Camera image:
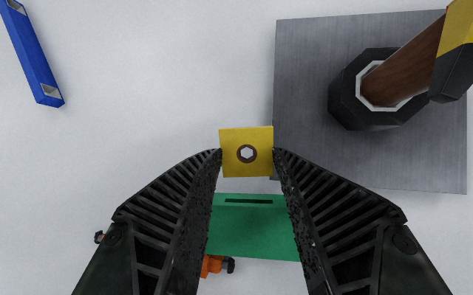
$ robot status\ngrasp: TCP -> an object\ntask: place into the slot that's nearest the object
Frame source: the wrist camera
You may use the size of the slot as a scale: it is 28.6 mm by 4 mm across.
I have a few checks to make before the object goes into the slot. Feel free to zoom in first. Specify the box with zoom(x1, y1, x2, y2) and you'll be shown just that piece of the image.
zoom(180, 100, 310, 230)
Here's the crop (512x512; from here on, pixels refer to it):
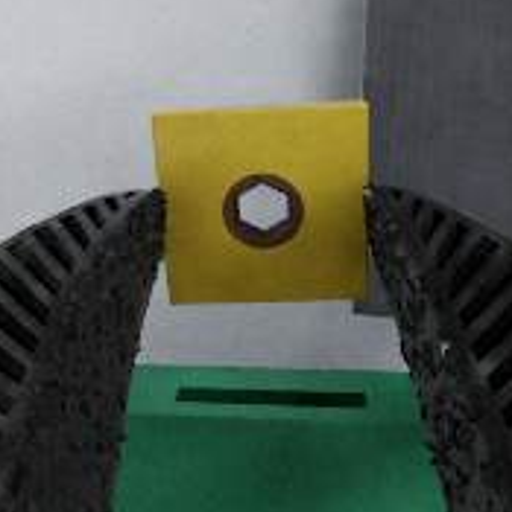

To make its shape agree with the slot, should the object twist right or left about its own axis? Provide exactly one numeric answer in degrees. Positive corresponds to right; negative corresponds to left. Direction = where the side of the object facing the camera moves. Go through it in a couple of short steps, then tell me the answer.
Across its leading end, its midline runs from (170, 300) to (366, 294)
Matched to the slot, that would run from (172, 296) to (367, 298)
So it's rolled about 5° right
So: -5

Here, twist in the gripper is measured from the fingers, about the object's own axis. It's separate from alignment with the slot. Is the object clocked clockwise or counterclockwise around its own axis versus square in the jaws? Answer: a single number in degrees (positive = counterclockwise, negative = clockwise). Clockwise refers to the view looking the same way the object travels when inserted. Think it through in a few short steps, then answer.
Across its leading end, its midline runs from (170, 300) to (366, 294)
Square in the fingers, that would run from (170, 299) to (366, 295)
So it's rolled about 1° counterclockwise
So: 1
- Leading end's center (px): (267, 297)
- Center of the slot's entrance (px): (270, 397)
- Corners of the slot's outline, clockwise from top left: (179, 387), (366, 393), (368, 408), (174, 401)
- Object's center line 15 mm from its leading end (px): (262, 200)
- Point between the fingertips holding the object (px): (262, 182)
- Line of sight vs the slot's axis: 57°
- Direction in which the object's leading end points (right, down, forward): [0.06, 0.94, 0.33]
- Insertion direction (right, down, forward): [0.06, 0.96, 0.28]
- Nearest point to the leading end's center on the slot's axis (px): (265, 297)
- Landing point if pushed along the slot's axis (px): (271, 398)
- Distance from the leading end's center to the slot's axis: 0.3 mm
